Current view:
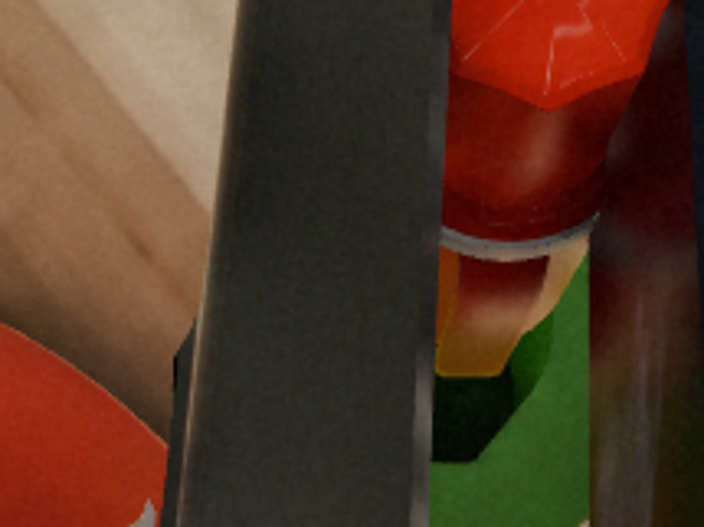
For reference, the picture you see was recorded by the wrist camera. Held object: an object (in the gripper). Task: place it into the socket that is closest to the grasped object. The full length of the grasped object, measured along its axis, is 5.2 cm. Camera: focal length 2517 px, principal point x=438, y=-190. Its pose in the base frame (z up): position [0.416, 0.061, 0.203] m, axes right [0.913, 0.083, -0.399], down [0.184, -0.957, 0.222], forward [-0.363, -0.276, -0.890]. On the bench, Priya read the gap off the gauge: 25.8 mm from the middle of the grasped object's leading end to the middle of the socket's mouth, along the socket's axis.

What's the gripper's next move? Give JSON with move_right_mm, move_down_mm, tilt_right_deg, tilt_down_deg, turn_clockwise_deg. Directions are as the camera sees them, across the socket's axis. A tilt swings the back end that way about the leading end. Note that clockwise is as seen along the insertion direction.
{"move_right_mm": 0.1, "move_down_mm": 0.2, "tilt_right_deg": 1, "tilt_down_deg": -2, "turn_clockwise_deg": 0}
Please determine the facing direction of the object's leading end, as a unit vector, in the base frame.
[-0.32, -0.58, -0.75]
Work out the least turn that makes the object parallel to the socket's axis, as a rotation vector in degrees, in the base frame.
[-2, 0, 1]
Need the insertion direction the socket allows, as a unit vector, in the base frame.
[-0.32, -0.60, -0.73]
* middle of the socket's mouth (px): x=443, y=337
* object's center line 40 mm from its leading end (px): x=520, y=82
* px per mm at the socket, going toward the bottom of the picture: 16.4
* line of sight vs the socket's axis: 9°
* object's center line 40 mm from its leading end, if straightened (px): x=530, y=49
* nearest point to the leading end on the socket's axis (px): x=468, y=258
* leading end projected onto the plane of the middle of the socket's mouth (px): x=441, y=333
